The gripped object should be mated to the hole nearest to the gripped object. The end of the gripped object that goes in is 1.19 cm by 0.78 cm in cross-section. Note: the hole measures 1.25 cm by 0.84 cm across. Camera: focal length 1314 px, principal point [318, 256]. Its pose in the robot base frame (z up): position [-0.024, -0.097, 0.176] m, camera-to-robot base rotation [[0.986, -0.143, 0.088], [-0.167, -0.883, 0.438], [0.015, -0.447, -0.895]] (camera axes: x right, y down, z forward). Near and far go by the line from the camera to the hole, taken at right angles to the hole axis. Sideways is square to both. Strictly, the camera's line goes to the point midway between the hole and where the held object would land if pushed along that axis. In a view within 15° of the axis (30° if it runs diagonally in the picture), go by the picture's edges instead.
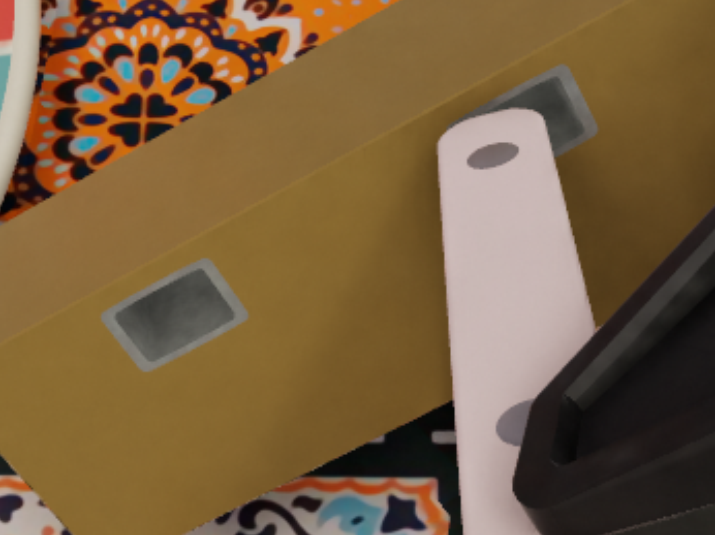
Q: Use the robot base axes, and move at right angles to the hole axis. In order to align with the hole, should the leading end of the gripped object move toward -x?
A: No
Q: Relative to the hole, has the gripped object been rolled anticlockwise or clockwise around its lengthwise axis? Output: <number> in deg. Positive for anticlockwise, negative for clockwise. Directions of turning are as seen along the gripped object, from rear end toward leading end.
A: -12
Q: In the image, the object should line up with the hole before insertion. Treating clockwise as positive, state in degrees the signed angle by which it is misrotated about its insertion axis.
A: +12°
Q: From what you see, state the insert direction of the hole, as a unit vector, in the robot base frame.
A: [0.06, 0.83, -0.56]
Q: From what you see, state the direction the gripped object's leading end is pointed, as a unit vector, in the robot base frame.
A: [0.20, 0.81, -0.55]
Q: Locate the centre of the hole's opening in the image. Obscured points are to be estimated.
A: [522, 129]
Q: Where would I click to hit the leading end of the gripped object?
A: [494, 142]
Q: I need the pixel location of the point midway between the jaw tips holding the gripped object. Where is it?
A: [597, 448]
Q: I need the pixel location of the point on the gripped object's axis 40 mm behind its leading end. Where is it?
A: [525, 339]
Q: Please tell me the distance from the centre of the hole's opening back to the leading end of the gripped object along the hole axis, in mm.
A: 1.8 mm
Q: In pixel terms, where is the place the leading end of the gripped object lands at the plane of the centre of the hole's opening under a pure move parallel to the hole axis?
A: [491, 135]
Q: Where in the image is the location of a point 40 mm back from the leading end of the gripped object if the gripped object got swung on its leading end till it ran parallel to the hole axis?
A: [590, 334]
